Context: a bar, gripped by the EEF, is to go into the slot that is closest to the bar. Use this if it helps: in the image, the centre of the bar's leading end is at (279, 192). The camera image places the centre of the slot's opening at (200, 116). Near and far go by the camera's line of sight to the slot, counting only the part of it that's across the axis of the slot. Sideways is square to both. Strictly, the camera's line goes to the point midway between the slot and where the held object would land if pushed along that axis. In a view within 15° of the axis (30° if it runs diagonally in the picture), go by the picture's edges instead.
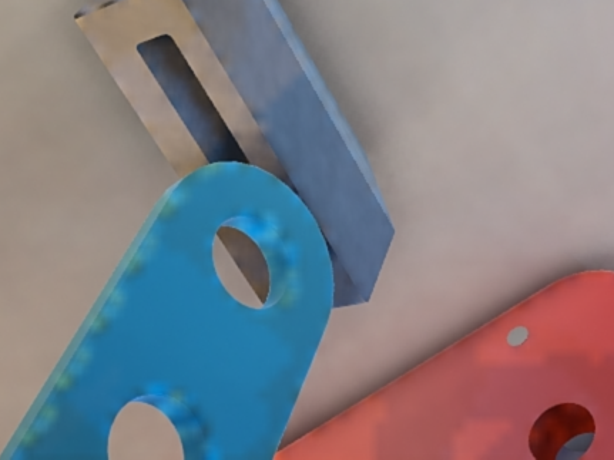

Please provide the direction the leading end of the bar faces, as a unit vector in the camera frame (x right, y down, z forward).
[0.33, -0.64, 0.69]
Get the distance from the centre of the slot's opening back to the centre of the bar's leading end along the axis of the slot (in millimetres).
7 mm
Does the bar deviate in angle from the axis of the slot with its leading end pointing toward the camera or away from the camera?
toward
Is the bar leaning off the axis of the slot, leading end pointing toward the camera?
yes
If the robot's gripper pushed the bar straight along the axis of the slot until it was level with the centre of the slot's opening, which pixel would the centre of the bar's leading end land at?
(293, 167)
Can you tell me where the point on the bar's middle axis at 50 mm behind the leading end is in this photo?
(154, 440)
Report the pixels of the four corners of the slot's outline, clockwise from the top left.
(133, 45), (169, 32), (263, 184), (228, 192)
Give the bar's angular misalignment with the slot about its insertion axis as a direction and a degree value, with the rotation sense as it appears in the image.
anticlockwise 16.3 deg
